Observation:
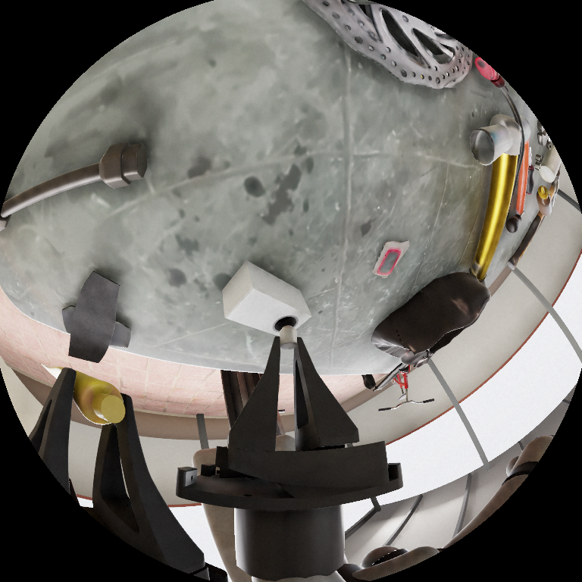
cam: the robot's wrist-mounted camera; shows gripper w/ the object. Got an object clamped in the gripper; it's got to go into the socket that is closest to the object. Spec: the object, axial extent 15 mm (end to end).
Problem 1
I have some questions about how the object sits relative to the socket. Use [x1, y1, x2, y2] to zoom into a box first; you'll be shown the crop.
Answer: [230, 300, 330, 400]
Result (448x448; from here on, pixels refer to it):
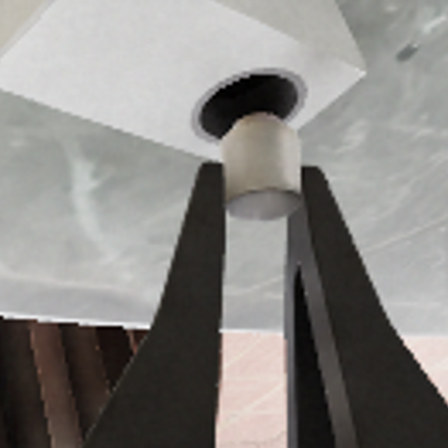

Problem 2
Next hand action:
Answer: Swing the object's tail end 11.8 degrees right, pivoting on its leading end. Then slide it straight in.

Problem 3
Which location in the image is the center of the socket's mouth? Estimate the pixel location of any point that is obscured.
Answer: [249, 108]

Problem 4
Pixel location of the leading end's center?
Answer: [257, 125]

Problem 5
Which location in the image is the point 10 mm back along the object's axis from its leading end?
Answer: [263, 180]

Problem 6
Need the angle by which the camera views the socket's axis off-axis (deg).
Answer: 55.2 degrees

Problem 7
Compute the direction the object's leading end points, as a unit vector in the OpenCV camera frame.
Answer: [-0.10, -0.74, 0.67]

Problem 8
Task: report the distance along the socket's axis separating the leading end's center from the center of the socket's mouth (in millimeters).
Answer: 3.9 mm

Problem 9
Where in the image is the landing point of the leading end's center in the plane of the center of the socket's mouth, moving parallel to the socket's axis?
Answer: [250, 106]

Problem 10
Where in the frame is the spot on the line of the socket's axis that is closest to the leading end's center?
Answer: [256, 127]
